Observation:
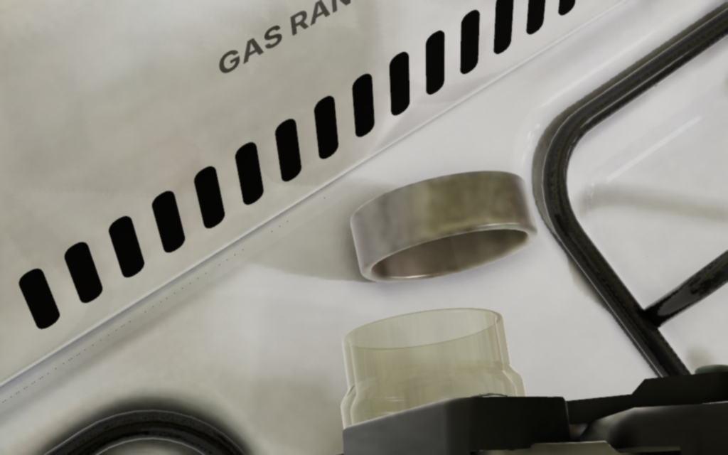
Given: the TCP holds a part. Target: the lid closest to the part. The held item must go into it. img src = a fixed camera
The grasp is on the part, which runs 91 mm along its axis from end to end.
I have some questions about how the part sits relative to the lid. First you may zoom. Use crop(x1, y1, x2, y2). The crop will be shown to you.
crop(230, 55, 630, 455)
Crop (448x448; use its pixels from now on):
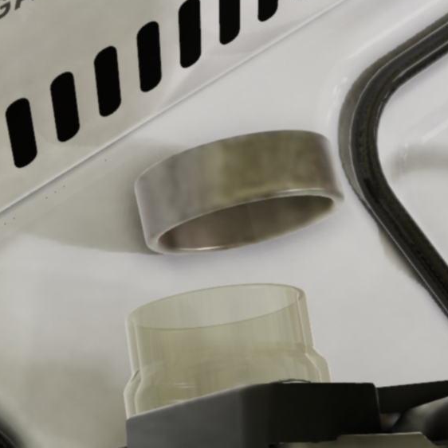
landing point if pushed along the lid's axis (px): (197, 229)
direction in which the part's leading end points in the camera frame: [-0.14, -0.95, 0.29]
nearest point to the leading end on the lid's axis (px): (264, 301)
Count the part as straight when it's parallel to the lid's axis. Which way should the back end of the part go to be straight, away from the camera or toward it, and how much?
Away from the camera, 3 degrees.
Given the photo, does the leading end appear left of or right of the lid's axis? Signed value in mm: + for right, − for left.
-10
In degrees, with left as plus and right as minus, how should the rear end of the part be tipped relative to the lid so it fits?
-4°
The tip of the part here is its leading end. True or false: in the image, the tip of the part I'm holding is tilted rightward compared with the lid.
True
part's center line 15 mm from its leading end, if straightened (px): (231, 377)
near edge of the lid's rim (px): (242, 204)
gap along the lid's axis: 17 mm
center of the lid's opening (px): (246, 225)
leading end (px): (215, 307)
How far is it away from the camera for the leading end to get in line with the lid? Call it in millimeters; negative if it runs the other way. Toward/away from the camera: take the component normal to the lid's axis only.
6
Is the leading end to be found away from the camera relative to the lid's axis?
no
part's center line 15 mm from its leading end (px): (226, 378)
